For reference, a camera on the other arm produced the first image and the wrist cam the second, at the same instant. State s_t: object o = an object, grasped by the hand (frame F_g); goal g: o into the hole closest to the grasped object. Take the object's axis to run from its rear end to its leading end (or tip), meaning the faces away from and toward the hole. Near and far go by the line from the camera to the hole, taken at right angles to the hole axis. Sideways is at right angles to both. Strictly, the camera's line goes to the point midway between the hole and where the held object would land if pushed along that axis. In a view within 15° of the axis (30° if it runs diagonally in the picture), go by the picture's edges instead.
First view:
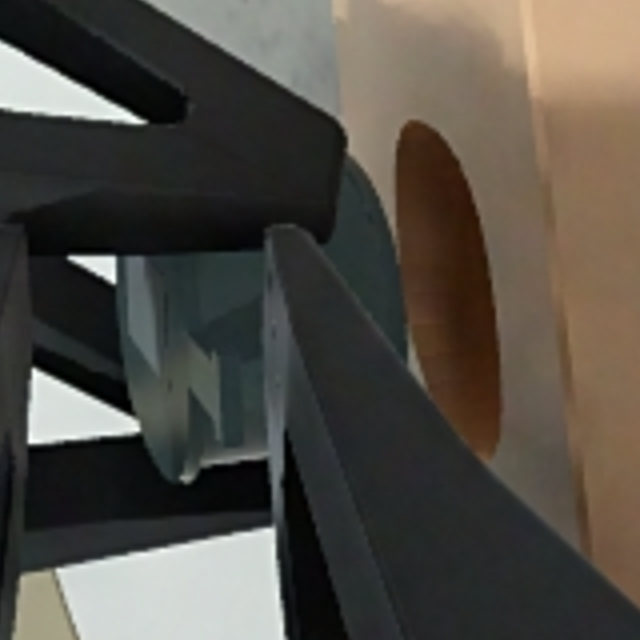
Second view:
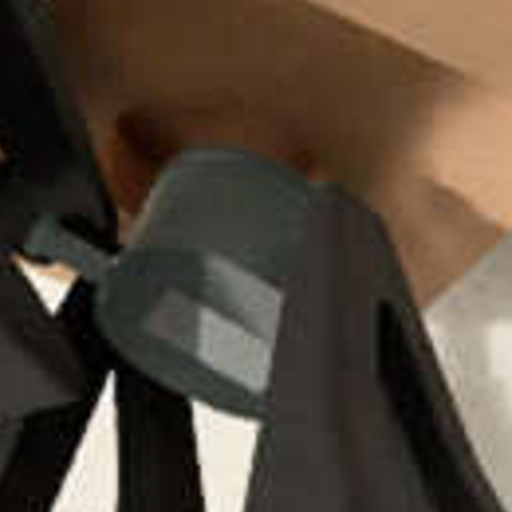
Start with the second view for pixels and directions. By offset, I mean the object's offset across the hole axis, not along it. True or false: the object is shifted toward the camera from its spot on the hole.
False
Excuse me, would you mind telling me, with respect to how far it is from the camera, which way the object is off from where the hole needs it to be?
Too far from the camera
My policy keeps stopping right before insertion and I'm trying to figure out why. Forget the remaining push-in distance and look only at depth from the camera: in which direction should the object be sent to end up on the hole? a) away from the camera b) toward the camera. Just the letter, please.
b
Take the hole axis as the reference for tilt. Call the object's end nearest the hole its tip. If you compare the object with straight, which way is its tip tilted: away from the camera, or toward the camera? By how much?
Away from the camera, 2 degrees
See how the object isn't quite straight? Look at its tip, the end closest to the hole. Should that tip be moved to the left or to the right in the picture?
Left
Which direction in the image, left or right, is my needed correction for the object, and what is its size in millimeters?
Left, 8.0 mm
